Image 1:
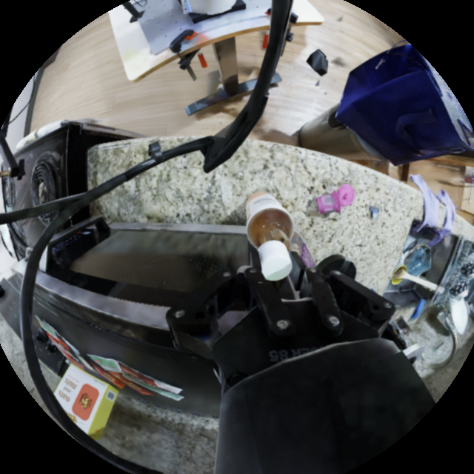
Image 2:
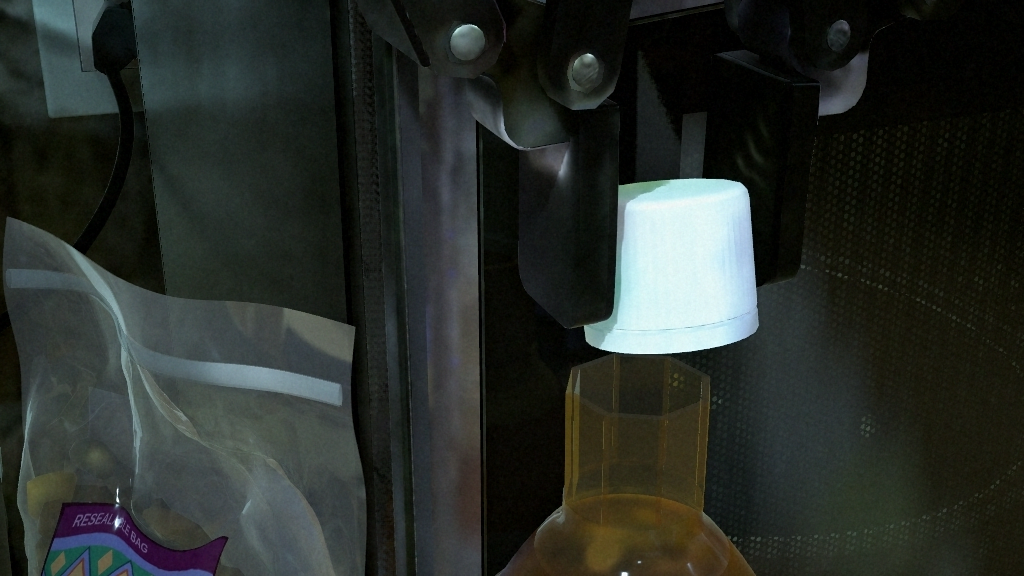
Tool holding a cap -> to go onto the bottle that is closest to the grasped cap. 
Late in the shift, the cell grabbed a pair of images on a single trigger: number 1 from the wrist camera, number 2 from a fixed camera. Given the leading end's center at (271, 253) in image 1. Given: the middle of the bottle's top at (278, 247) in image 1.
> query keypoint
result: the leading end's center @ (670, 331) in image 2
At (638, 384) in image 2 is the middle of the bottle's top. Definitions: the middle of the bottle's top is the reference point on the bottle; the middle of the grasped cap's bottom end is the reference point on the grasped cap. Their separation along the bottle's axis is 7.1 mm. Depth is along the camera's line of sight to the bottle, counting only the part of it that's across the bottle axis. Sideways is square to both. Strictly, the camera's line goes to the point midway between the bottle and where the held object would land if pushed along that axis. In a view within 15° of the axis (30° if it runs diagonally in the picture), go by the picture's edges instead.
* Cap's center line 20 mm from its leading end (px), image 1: (274, 266)
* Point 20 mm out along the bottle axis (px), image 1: (282, 256)
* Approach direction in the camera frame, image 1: [0.03, -0.36, 0.93]
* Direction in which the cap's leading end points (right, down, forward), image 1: [0.04, -0.56, 0.83]
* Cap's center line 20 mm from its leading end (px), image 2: (661, 217)
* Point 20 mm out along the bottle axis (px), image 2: (642, 275)
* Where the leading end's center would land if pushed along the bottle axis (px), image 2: (669, 368)
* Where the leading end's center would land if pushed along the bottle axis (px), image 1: (270, 249)
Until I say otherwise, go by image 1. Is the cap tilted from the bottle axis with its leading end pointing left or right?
Right
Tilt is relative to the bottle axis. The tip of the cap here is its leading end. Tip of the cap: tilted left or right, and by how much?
Right by 5°
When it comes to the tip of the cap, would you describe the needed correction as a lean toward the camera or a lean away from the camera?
Away
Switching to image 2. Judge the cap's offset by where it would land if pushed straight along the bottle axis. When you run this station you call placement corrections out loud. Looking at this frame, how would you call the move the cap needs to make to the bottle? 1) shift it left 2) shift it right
1
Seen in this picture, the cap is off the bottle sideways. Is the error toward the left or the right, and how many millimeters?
Toward the right, 5.2 mm
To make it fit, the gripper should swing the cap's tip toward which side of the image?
Left
